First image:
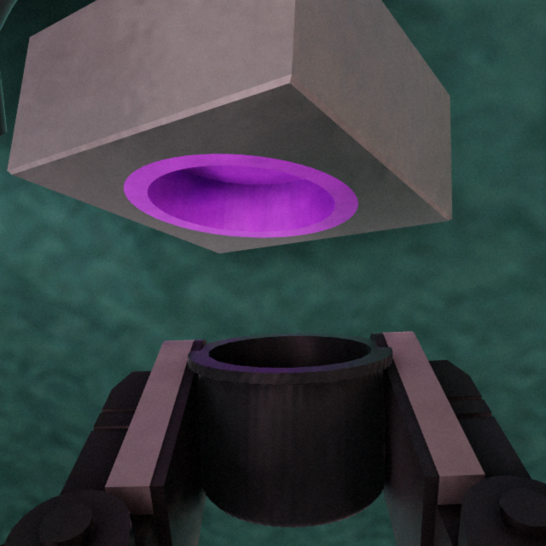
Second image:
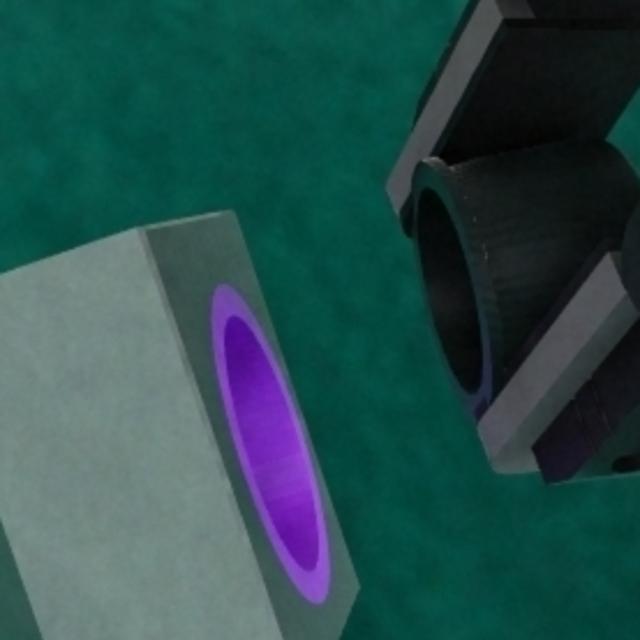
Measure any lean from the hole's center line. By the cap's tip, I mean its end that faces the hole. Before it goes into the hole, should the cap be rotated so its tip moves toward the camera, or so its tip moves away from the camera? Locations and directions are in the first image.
It should be rotated so its tip moves away from the camera.

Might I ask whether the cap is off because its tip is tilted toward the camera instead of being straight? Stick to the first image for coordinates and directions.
Yes

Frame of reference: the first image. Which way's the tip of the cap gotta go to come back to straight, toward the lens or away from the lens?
Away

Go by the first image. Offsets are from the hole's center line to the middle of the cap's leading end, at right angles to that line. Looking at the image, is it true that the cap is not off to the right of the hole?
No

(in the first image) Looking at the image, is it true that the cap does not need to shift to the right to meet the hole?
Yes

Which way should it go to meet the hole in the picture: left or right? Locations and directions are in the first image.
Left

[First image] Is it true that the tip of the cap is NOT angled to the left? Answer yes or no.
no

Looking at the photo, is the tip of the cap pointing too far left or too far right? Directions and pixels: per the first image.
It's pointing too far left.

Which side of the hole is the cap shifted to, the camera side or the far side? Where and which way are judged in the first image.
The camera side, 5.9 mm.

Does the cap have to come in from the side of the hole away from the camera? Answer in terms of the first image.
No

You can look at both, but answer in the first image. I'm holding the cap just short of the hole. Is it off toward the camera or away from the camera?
It's off toward the camera.
